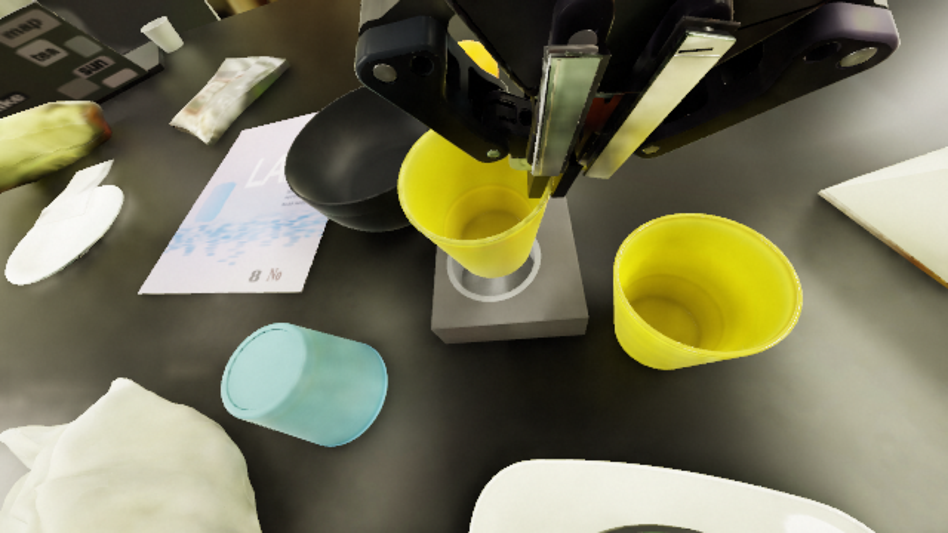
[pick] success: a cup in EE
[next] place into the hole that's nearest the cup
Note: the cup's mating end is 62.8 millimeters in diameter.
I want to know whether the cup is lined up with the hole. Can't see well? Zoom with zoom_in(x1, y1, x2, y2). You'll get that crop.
zoom_in(380, 70, 640, 330)
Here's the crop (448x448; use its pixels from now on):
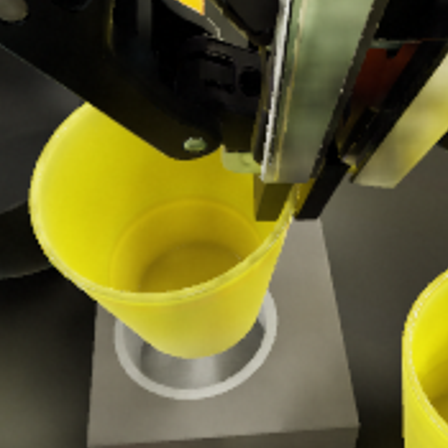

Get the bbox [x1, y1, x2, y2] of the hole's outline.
[123, 265, 266, 389]

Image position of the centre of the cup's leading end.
(195, 298)

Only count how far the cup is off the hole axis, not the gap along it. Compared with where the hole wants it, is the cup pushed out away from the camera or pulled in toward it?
Pushed out

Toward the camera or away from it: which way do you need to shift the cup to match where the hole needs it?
Toward

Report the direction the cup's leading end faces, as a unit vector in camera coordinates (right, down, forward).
[0.18, 0.35, 0.92]

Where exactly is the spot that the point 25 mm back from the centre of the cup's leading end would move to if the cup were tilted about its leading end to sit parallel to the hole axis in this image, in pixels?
(184, 262)

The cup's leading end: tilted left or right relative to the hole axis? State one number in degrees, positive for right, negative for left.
0

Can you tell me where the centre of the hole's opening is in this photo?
(193, 323)

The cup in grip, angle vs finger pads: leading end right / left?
right

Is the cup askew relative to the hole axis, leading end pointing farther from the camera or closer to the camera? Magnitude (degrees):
9° farther

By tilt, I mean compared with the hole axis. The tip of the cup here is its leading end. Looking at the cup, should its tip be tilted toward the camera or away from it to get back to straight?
toward

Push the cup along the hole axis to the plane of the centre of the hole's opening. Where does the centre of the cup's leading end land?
(200, 315)
